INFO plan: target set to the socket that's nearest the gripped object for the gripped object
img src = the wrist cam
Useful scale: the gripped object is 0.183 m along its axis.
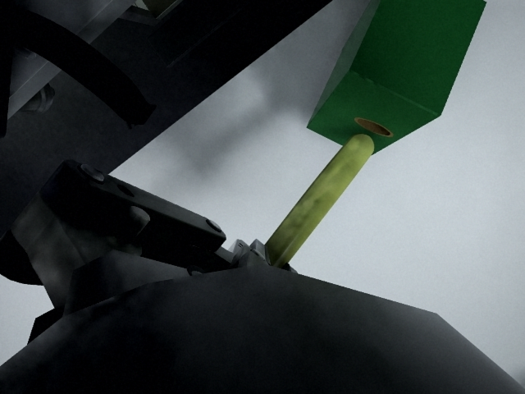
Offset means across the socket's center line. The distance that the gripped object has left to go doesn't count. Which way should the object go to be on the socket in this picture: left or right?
right

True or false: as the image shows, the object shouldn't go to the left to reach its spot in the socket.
True

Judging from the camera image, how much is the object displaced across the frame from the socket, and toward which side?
0.8 mm toward the left

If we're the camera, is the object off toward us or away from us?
away from us

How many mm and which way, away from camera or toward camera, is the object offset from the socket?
6.8 mm away from the camera.

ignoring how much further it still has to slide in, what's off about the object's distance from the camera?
it's too far

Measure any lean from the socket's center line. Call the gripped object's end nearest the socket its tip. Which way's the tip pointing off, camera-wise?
Toward the camera.

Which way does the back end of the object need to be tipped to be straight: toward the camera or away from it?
The back end needs to be tipped toward the camera.

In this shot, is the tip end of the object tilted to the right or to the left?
It's tilted to the right.
